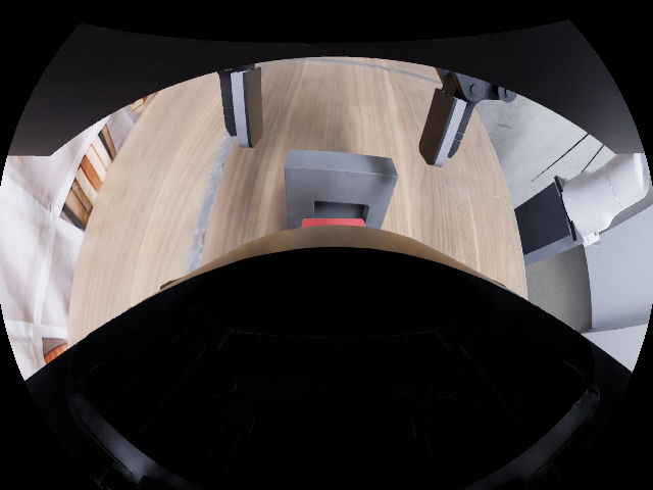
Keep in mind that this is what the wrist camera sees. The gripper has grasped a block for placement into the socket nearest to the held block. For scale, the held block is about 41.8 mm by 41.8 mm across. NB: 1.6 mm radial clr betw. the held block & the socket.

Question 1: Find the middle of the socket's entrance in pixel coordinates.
x=339, y=222
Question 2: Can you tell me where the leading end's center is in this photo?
x=333, y=235
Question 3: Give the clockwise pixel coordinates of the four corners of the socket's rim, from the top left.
x=313, y=200, x=370, y=205, x=360, y=241, x=312, y=238
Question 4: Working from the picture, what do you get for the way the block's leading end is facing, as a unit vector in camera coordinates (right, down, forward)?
[0.02, -0.82, 0.57]
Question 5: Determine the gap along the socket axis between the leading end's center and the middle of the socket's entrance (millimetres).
25.7
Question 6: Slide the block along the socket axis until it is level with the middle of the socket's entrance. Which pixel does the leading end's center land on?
x=333, y=211
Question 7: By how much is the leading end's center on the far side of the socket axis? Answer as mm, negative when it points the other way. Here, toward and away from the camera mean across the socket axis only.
-12.8
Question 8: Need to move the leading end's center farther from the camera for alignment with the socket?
Yes
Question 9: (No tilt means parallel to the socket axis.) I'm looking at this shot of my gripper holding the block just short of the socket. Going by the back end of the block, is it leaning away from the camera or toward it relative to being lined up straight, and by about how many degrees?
Away from the camera, 4°
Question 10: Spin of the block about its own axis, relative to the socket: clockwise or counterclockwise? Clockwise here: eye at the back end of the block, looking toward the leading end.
Counterclockwise
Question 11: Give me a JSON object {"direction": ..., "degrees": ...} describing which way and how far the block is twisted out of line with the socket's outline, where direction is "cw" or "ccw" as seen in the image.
{"direction": "ccw", "degrees": 4}
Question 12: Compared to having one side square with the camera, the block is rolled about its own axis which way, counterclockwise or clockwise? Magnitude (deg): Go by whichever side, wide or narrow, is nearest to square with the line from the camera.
1° clockwise
